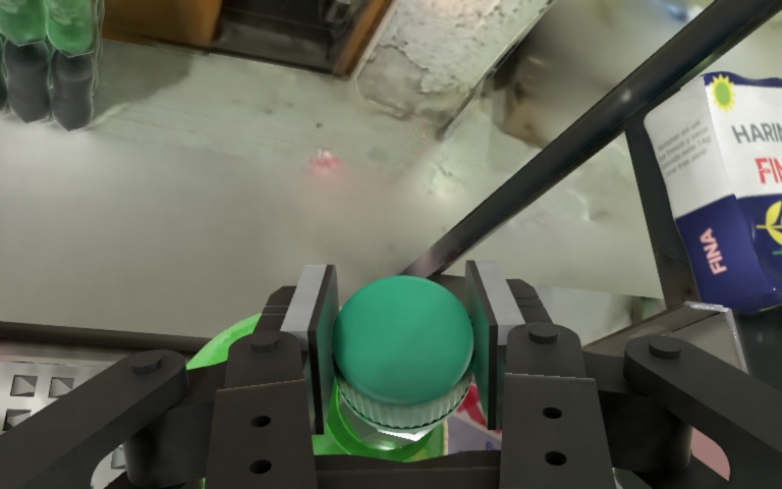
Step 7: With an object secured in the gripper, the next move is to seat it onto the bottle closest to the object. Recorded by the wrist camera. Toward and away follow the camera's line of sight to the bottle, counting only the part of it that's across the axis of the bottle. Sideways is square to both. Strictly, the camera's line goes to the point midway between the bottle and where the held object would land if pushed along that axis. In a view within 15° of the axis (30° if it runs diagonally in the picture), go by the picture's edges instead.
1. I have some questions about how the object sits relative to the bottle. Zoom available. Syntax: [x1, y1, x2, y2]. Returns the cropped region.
[240, 189, 540, 489]
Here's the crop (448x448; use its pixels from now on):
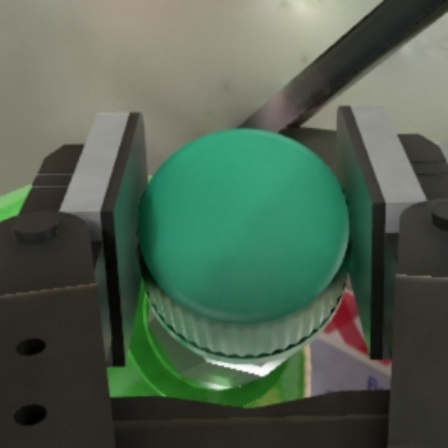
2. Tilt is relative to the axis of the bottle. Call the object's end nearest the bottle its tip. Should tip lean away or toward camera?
toward
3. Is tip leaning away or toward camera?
away
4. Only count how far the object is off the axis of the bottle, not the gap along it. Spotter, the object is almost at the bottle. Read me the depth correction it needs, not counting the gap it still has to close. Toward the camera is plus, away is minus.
-3.7 mm
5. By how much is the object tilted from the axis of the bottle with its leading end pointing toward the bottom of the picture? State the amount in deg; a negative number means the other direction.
+18
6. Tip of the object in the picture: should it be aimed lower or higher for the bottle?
higher
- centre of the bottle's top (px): [245, 295]
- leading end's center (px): [244, 262]
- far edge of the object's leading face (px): [323, 205]
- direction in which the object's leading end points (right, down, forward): [0.03, 0.53, 0.85]
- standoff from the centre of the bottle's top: 12.2 mm
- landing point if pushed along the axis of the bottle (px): [214, 281]
